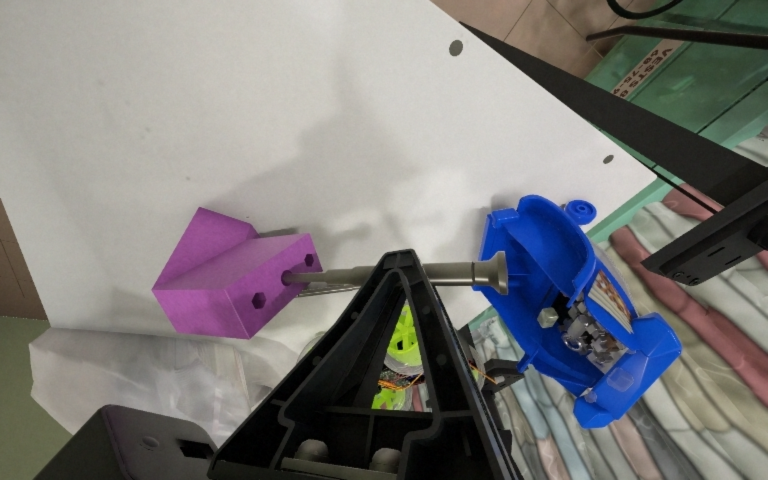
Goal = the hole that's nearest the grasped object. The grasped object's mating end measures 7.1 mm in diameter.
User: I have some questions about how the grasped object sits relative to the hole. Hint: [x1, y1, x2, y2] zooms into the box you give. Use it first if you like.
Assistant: [240, 240, 340, 340]
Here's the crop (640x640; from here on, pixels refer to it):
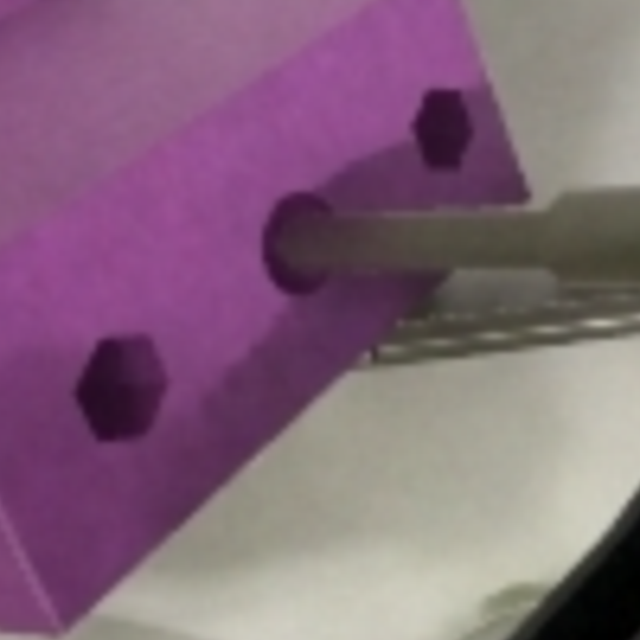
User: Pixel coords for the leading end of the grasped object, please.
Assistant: [273, 244]
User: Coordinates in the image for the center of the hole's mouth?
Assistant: [301, 243]
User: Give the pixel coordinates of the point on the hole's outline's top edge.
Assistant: [302, 190]
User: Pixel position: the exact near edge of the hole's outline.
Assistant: [261, 244]
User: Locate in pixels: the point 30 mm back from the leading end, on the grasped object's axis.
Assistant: [582, 236]
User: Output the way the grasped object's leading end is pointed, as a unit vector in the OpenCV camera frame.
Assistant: [-0.90, 0.08, 0.43]
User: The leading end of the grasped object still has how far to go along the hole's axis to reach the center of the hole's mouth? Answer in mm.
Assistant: 1.8 mm
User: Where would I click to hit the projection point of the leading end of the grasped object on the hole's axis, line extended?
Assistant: [317, 243]
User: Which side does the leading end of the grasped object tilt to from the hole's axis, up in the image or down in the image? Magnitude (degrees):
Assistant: 0°
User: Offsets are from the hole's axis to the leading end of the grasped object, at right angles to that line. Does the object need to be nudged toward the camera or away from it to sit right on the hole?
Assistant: Away from it
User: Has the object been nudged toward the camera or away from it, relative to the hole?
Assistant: Toward it
